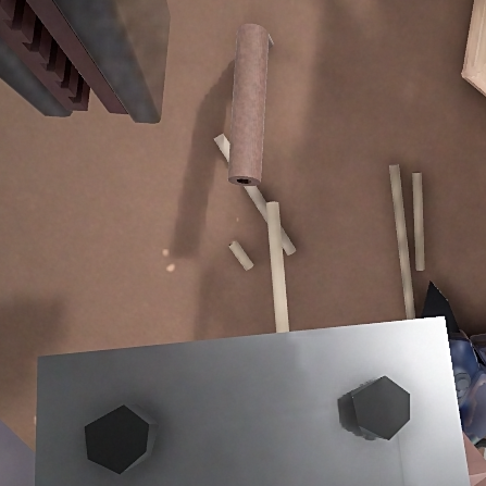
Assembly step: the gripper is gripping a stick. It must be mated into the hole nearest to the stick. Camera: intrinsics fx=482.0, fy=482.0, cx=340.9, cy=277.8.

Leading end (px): [272, 203]
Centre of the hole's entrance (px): [244, 181]
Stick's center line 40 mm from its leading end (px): [281, 318]
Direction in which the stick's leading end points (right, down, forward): [-0.09, -0.99, 0.11]
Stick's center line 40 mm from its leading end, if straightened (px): [266, 319]
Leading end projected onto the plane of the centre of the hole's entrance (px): [273, 186]
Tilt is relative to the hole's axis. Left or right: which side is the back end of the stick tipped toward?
Right
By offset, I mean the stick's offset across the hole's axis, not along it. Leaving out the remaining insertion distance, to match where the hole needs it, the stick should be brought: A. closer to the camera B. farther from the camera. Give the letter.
A
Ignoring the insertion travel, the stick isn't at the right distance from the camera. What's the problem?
It's too far from the camera.
